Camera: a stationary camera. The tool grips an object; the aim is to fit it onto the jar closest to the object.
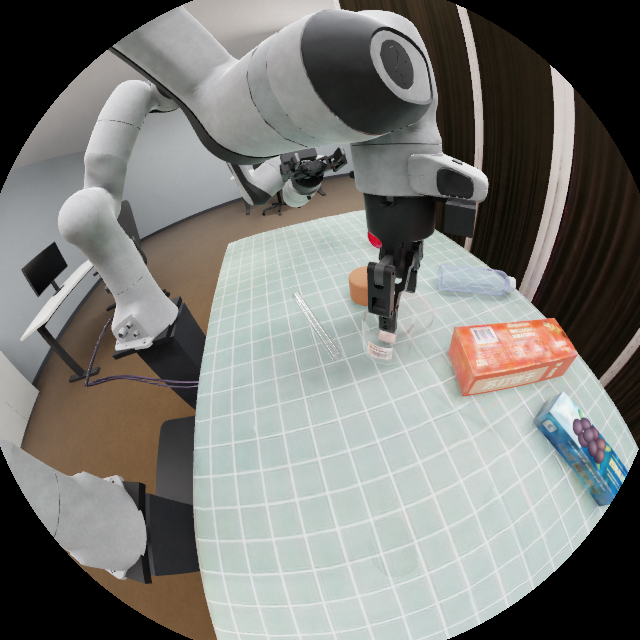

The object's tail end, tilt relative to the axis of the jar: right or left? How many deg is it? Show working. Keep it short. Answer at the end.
Leading end at (404, 314)
10 mm back along its center line: (404, 308)
If it were straight, that would be at (404, 308)
The difference has a component of 0.0 px left
At about 0.72 px/mm, that's 0.0 / 0.72 = 0.0 mm
Its tail end leans asin(0.0 / 10) = 0° that way
=> 0°

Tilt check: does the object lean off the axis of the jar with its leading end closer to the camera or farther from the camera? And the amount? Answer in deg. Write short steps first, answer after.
Leading end at (404, 314)
10 mm back along its center line: (404, 308)
If it were straight, that would be at (404, 308)
The difference has a component of 0.0 px closer to the camera
At about 0.48 px/mm, that's 0.0 / 0.48 = 0.0 mm
Its tail end leans asin(0.0 / 10) = 0° that way
=> 0°
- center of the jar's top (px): (389, 316)
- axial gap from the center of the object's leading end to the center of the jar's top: 10.4 mm
